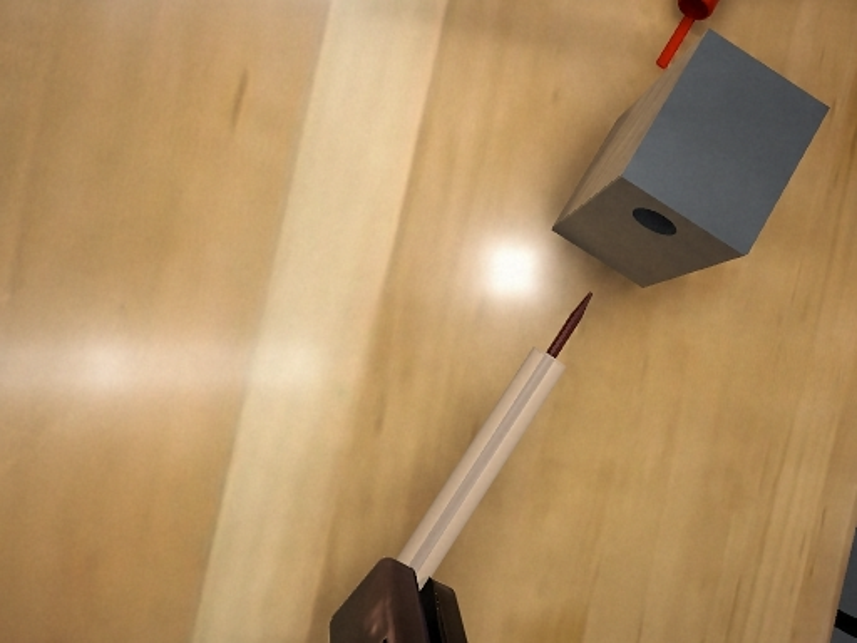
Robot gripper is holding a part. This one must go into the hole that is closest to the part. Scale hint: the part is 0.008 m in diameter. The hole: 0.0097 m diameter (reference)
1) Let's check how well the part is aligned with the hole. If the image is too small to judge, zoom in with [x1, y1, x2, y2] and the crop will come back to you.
[480, 120, 730, 370]
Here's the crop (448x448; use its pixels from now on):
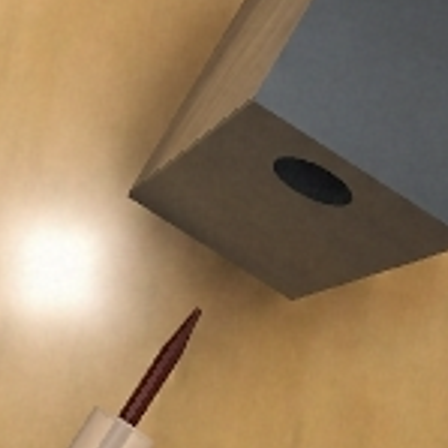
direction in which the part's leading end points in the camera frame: [0.55, -0.83, 0.04]
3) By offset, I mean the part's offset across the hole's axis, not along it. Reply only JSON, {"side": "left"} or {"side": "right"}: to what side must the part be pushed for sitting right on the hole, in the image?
{"side": "right"}
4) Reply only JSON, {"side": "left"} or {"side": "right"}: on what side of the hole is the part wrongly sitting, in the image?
{"side": "left"}
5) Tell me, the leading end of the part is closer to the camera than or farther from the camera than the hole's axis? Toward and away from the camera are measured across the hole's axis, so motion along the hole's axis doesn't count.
farther
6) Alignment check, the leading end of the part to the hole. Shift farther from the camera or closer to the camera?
closer
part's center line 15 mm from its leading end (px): [129, 417]
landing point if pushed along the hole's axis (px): [273, 182]
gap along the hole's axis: 17.9 mm
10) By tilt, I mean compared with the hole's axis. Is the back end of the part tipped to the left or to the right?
left
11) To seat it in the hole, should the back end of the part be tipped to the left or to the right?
right
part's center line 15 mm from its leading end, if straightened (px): [134, 419]
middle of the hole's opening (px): [312, 181]
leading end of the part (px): [198, 309]
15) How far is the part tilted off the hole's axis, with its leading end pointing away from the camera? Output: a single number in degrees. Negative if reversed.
-4
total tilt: 5°
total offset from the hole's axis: 6.6 mm
